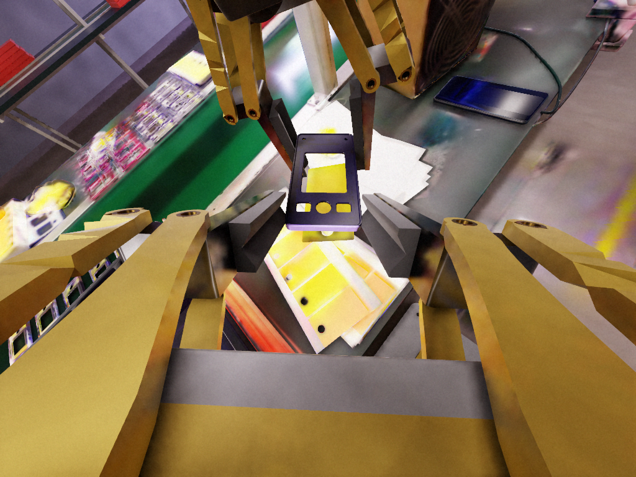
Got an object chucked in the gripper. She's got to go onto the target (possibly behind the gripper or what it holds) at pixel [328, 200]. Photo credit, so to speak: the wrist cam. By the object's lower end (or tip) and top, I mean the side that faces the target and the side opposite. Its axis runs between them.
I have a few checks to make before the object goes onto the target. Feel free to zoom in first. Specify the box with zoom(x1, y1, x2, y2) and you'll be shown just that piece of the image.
zoom(200, 40, 420, 260)
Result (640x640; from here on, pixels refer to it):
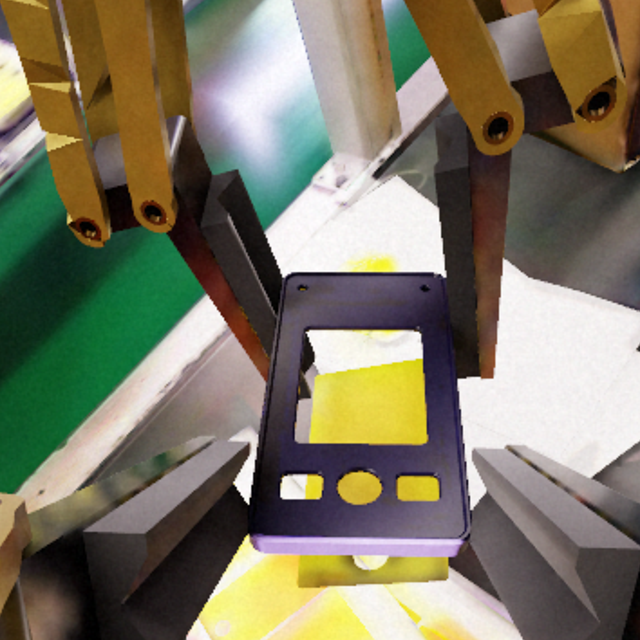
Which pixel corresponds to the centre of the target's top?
(374, 465)
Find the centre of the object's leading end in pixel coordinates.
(361, 401)
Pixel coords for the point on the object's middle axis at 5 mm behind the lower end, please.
(361, 387)
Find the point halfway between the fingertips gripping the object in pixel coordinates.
(359, 483)
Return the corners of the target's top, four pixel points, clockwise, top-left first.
(314, 374), (446, 354), (449, 581), (294, 588)
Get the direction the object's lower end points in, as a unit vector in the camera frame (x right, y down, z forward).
[0.01, 0.49, 0.87]
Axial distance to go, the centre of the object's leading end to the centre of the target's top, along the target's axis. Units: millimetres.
21.5 mm
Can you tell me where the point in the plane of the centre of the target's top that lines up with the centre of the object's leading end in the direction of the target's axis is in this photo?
(377, 445)
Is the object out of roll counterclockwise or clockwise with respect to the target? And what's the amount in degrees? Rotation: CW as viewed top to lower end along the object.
Counterclockwise, 3°
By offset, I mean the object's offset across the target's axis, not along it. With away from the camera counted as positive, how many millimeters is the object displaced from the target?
6.8 mm
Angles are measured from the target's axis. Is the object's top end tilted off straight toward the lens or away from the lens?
Away from the lens, 3 degrees.
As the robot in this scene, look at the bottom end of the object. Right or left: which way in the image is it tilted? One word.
left
